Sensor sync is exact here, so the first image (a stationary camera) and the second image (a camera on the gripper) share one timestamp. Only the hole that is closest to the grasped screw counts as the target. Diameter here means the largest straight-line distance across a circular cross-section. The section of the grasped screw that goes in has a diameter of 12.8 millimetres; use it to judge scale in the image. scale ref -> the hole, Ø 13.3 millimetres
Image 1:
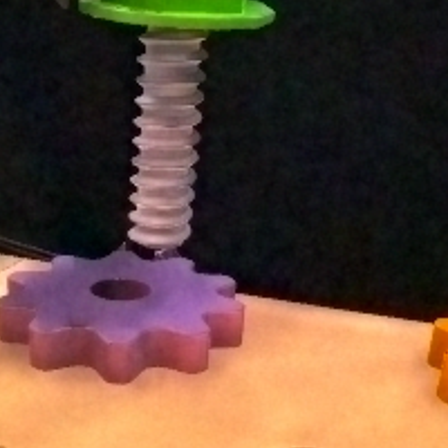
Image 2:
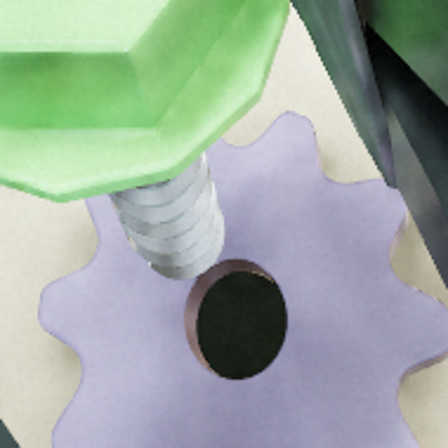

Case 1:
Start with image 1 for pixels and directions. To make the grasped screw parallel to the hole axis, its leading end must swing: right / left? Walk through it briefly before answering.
Leading end at [155, 240]
30 mm back along its center line: [165, 98]
If it were straight, that would be at [159, 92]
The difference has a component of 4.7 px right
At about 5.28 px/mm, that's 4.7 / 5.28 = 0.9 mm
Its back end leans asin(0.9 / 30) = 2° that way, so its leading end points left
Answer: right
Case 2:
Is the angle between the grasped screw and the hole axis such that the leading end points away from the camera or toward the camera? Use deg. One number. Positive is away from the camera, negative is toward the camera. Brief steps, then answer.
If it were straight, the grasped screw would be seen about 73° from end-on
It's seen about 61° from end-on
Its back end leans 73 - 61 = 12° toward the camera, so its leading end points away from the camera
Answer: 12
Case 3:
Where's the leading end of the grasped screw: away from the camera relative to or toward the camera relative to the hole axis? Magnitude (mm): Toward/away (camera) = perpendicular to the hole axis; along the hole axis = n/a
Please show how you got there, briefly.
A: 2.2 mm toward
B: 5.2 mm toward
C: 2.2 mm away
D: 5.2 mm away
Leading end at [155, 240], hole at [121, 288]
Gap along the axis ≈ 12.8 mm
Pushed straight in, it lands at [153, 298]
Its miss has a component of 9.0 px toward the camera
Scale that way ≈ 1.72 px/mm
Offset = 9.0 / 1.72 = 5.2 mm
Answer: B
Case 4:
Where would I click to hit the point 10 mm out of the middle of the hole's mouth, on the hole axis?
[121, 244]
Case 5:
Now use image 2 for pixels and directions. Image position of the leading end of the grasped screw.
[181, 233]
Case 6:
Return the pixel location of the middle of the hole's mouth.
[234, 317]
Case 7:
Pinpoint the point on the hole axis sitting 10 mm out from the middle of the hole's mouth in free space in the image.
[221, 305]
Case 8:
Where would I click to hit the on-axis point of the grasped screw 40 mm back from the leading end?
[119, 53]
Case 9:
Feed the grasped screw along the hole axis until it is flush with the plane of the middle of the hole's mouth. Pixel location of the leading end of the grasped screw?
[201, 253]
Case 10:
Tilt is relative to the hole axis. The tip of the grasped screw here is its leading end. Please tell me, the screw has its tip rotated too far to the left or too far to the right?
Too far to the left.
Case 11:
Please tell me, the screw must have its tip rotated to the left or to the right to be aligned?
To the right.
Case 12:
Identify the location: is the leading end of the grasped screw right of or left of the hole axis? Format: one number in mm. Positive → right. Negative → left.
-4.3
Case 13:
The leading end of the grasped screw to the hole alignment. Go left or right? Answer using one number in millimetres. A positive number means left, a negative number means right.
-4.3
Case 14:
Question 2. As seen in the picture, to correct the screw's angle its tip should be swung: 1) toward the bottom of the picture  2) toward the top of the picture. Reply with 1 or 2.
2
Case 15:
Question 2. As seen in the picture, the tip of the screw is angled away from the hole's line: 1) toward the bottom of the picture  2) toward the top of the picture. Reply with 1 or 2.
1
